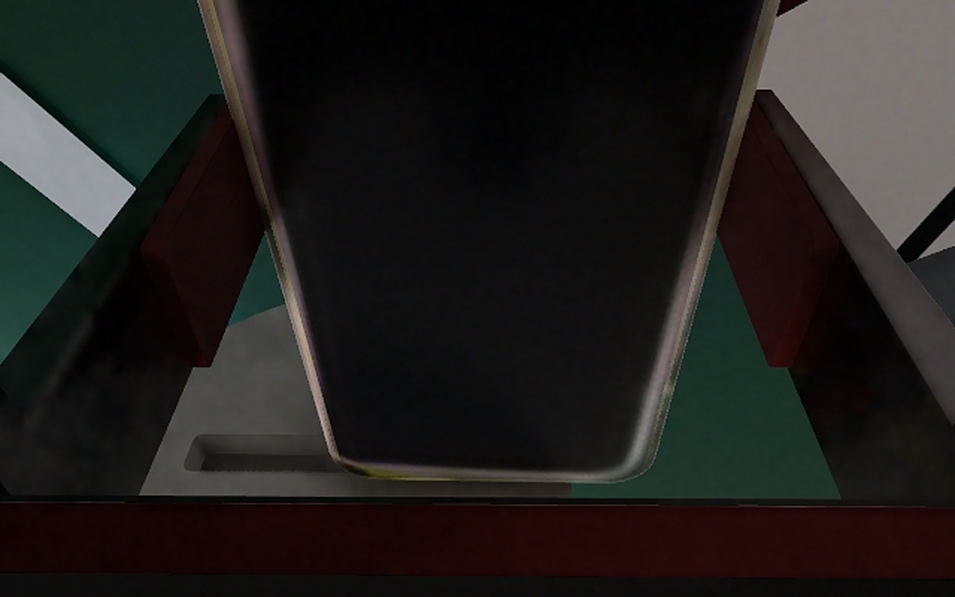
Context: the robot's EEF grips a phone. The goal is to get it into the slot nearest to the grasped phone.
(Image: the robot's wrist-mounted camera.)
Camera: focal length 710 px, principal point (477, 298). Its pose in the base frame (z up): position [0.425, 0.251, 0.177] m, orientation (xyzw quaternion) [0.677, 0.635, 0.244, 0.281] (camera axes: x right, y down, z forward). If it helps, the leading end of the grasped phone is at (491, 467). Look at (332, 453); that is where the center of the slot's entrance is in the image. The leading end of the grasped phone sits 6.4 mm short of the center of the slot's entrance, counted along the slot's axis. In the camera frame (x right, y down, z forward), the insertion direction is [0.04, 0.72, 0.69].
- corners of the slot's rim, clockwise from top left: (195, 433), (480, 435), (478, 474), (180, 471)
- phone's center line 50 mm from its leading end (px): (490, 345)
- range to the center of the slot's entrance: 21.7 cm
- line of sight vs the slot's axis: 36.6°
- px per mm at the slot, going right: 3.5
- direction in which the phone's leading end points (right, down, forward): [0.02, 0.72, 0.70]
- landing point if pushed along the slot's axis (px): (492, 480)
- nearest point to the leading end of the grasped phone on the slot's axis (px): (327, 440)

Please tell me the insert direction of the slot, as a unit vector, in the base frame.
[1.00, -0.03, 0.00]

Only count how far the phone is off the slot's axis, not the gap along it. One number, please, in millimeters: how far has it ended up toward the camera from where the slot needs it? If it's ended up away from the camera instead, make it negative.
+20.9 mm

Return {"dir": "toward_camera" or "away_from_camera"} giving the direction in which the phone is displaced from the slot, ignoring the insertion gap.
{"dir": "toward_camera"}

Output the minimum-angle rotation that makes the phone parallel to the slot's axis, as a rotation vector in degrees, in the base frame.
[0, 0, 1]

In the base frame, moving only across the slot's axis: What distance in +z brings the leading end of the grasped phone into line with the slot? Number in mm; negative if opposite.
-9.1

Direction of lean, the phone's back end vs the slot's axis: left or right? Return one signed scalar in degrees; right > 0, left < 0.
+1.2

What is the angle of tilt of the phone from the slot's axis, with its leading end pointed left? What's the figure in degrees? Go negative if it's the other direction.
+1.2

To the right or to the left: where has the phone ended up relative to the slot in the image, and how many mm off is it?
To the right, 43.2 mm

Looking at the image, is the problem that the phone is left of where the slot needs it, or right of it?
It's right of it.

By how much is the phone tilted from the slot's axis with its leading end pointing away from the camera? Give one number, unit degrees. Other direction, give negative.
+0.8
